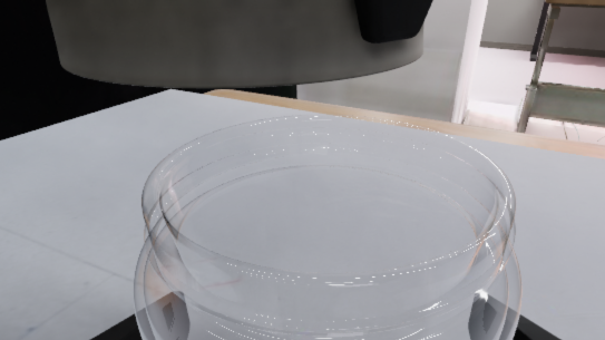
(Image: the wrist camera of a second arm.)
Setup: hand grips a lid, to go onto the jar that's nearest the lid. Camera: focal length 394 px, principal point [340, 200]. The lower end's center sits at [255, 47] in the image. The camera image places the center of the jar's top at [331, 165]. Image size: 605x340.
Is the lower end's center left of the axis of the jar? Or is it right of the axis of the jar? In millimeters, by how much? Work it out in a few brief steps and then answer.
Lower end at [255, 47], jar at [331, 165]
Gap along the axis ≈ 18.0 mm
Pushed straight on, it lands at [260, 116]
Its miss has a component of 67.5 px left
Scale that way ≈ 4.15 px/mm
Offset = 67.5 / 4.15 = 16.3 mm
=> Left, 16.3 mm

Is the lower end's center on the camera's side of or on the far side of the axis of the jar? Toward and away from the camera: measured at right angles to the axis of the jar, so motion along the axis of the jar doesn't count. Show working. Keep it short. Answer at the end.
Lower end at [255, 47], jar at [331, 165]
Gap along the axis ≈ 18.0 mm
Pushed straight on, it lands at [260, 116]
Its miss has a component of 49.2 px away from the camera
Scale that way ≈ 1.48 px/mm
Offset = 49.2 / 1.48 = 33.2 mm
=> Far side

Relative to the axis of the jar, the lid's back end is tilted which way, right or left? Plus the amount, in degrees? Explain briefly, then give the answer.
Lower end at [255, 47]
10 mm back along its center line: [250, 3]
If it were straight, that would be at [251, 3]
The difference has a component of 1.0 px left
At about 4.22 px/mm, that's 1.0 / 4.22 = 0.2 mm
Its back end leans asin(0.2 / 10) = 1° that way, so its lower end points right
=> Left, 1°

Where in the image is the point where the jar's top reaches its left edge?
[146, 170]

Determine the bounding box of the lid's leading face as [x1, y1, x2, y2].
[61, 28, 423, 89]

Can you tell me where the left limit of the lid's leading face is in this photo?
[79, 50]

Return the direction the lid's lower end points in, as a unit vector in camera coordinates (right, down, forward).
[0.00, 0.87, 0.50]

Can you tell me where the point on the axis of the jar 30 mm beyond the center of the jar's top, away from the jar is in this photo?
[333, 5]

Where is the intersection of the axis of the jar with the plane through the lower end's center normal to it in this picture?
[332, 76]
